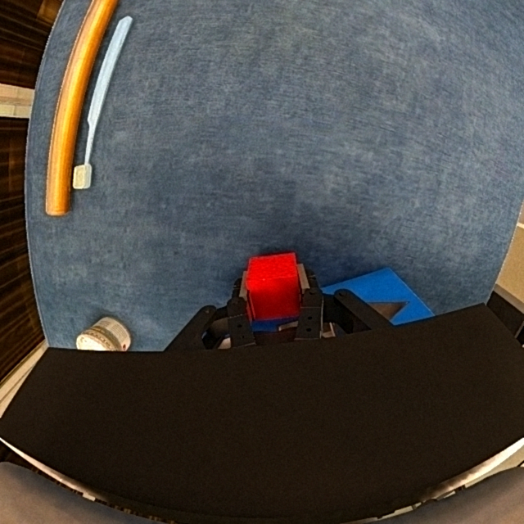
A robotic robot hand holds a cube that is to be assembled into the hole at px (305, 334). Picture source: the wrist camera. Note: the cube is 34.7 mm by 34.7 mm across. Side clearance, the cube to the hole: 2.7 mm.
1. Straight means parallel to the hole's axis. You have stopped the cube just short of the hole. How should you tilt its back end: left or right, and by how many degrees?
Left, 9°

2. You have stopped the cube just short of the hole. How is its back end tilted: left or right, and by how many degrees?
Right, 9°

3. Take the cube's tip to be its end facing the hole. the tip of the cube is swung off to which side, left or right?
left

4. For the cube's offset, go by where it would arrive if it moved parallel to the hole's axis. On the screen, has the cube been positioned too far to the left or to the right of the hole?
It has been positioned too far to the left.

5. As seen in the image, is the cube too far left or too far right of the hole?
Too far left

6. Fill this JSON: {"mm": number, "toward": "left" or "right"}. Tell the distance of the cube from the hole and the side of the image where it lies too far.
{"mm": 12.5, "toward": "left"}

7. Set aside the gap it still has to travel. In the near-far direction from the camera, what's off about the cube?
It's too far from the camera.

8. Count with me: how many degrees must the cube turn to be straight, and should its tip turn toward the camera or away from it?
8 degrees, toward the camera.

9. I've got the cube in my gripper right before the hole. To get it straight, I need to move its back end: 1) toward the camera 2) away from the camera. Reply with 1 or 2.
2
